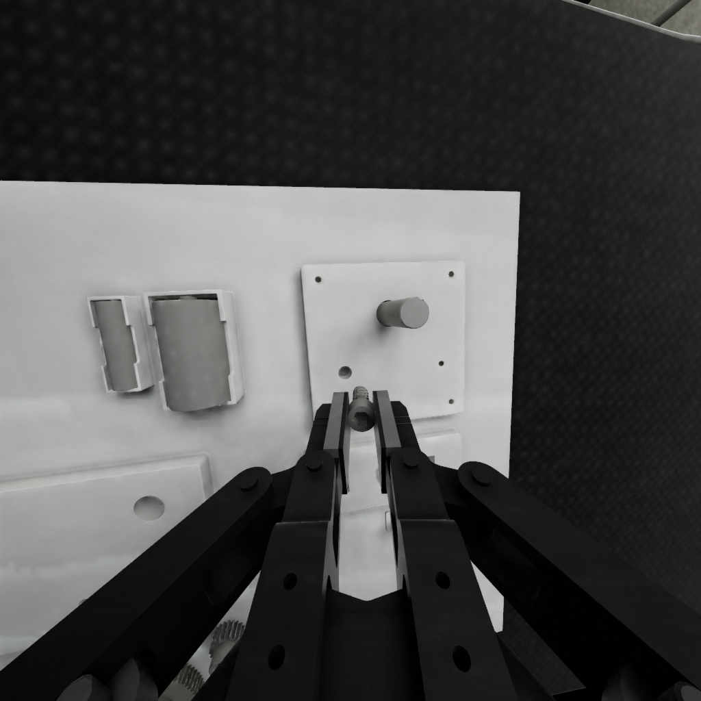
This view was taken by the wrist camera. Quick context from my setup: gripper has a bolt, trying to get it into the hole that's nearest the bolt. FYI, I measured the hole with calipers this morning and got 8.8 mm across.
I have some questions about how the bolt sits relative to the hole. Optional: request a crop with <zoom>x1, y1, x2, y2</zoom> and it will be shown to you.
<zoom>300, 340, 400, 440</zoom>
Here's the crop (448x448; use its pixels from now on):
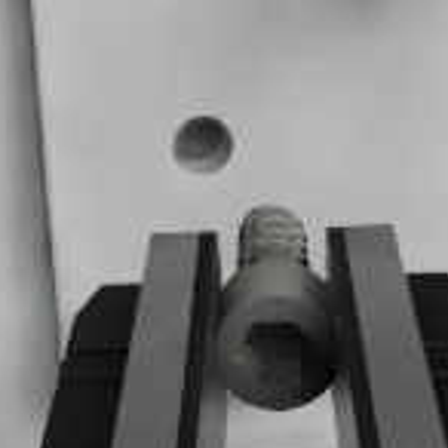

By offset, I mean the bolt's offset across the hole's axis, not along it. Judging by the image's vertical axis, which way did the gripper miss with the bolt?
Down

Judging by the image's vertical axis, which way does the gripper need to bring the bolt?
Up

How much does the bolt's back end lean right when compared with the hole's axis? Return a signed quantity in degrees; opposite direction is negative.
-10

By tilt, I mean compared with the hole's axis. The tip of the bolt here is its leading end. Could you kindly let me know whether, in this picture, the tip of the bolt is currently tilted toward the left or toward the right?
The tip is tilted toward the right.

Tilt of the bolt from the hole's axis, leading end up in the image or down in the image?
Up
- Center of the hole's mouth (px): (202, 146)
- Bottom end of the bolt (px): (272, 235)
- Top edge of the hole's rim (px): (202, 117)
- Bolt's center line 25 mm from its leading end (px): (276, 337)
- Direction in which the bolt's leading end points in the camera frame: [0.02, -0.24, 0.97]
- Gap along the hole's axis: 31.4 mm
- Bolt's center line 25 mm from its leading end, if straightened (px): (322, 310)
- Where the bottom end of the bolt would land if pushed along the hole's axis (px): (229, 172)
